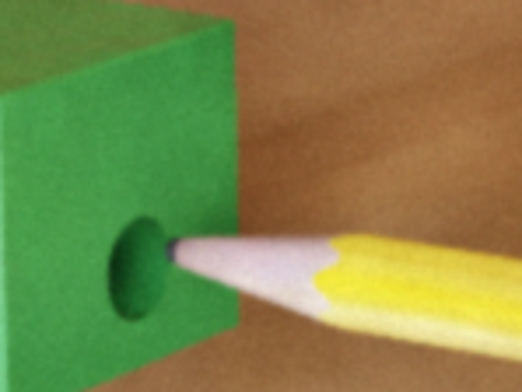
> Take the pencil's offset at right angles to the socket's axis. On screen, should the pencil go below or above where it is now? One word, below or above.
below
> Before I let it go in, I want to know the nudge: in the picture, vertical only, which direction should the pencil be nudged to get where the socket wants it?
Down
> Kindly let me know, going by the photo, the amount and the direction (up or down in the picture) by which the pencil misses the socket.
Up, 2 mm
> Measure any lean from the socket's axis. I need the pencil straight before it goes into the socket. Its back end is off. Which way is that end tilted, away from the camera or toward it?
Away from the camera.
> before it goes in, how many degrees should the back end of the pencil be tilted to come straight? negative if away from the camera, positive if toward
+4°
